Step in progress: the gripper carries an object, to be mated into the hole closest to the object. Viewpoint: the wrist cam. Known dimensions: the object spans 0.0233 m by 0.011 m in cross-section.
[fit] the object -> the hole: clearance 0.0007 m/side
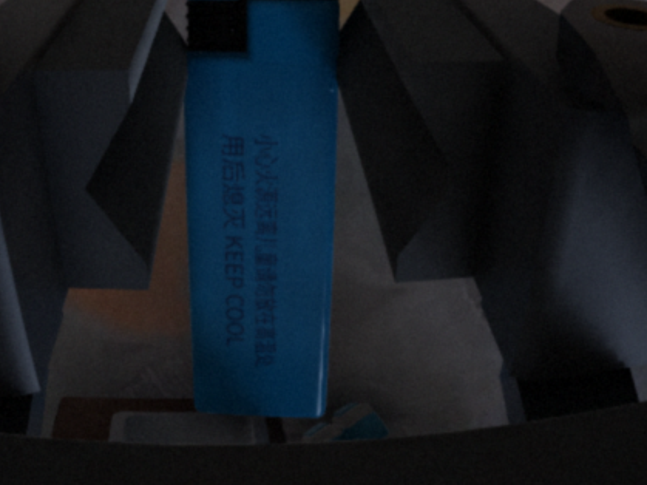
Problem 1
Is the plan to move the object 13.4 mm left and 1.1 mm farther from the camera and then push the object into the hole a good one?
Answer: Not yet. Tilt the object's back end 3° farther from the camera, pivoting on its leading end. Roll it 9° counterclockwise, as seen from its back end. Then make that move, and push it straight in.
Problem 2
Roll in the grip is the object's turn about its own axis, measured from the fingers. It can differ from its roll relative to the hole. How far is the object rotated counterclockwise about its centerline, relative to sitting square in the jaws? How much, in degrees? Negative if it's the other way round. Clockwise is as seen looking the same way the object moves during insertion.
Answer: -5
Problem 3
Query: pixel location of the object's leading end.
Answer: [261, 401]
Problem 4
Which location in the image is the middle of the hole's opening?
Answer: [188, 433]
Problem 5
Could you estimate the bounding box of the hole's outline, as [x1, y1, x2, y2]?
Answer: [120, 414, 256, 452]
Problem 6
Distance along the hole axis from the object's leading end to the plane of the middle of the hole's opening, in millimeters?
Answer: 8.4 mm
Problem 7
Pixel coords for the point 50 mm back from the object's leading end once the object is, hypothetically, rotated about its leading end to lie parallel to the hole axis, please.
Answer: [265, 139]
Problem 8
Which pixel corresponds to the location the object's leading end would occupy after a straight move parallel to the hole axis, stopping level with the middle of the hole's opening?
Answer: [260, 437]
